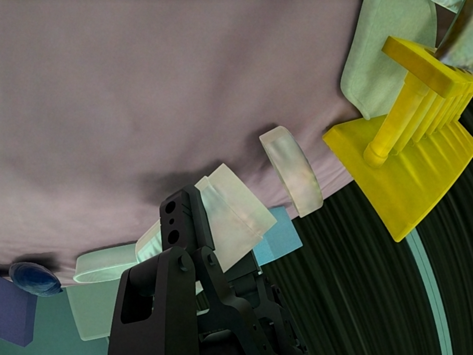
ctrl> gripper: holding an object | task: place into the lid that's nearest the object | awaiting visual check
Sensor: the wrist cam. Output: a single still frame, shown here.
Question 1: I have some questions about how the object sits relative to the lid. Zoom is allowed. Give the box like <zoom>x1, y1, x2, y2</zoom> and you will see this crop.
<zoom>180, 130, 320, 270</zoom>
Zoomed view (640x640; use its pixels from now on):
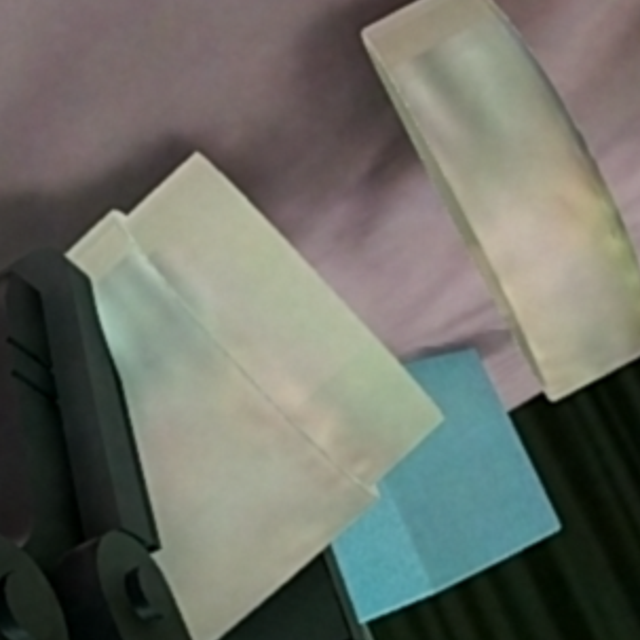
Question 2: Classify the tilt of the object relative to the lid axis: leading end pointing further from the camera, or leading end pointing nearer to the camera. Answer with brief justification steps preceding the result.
If it were straight, the object would be seen about 97° from end-on
It's seen about 88° from end-on
Its tail end leans 97 - 88 = 9° nearer to the camera, so its leading end points further from the camera
Answer: further
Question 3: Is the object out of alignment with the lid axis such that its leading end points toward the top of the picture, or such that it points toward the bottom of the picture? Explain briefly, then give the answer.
Leading end at (320, 285)
30 mm back along its center line: (149, 442)
If it were straight, that would be at (121, 385)
The difference has a component of 62.7 px toward the bottom of the picture
At about 7.58 px/mm, that's 62.7 / 7.58 = 8.3 mm
Its tail end leans asin(8.3 / 30) = 16° that way, so its leading end points toward the top of the picture
Answer: up
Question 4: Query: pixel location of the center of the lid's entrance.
(456, 216)
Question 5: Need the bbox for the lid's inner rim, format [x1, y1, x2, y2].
[366, 43, 545, 390]
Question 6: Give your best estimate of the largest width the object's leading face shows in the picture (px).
363
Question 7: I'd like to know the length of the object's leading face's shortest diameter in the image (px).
12
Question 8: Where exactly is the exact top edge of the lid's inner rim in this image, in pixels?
(366, 44)
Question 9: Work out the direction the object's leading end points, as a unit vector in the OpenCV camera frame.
[0.73, -0.68, 0.03]
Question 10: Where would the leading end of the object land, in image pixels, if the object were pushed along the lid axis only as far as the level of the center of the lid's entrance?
(455, 216)
